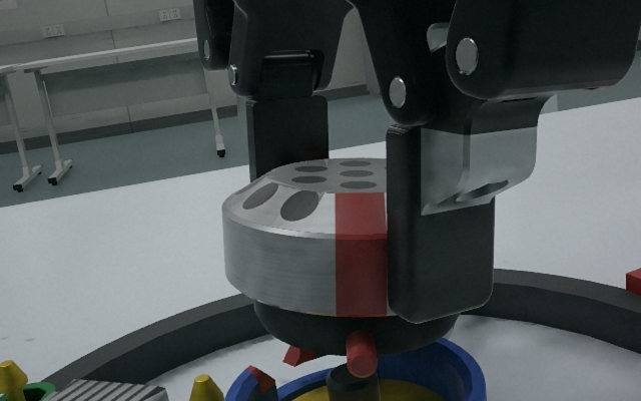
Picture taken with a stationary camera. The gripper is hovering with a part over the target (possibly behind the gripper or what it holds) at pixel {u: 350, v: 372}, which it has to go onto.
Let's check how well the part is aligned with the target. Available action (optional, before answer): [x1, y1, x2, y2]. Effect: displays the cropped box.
[200, 31, 570, 401]
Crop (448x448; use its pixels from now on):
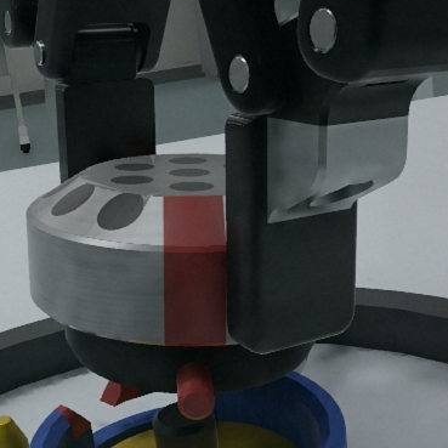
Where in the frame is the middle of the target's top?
(182, 413)
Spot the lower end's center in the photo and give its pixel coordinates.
(190, 343)
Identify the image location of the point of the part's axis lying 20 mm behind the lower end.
(189, 247)
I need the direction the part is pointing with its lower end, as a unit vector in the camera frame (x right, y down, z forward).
[0.02, 0.97, 0.23]
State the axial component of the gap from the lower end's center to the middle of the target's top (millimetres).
8
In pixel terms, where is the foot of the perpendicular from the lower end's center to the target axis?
(176, 374)
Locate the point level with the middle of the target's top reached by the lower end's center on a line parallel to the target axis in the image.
(195, 379)
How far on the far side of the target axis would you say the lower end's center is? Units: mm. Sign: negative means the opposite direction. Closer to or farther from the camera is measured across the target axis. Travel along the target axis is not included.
13
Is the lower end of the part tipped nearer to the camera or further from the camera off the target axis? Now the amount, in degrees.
2° nearer
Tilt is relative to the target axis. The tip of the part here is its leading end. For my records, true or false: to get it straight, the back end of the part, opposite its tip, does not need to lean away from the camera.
True
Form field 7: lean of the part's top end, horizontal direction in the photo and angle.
Right, 7°
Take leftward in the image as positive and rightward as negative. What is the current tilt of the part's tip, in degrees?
7°
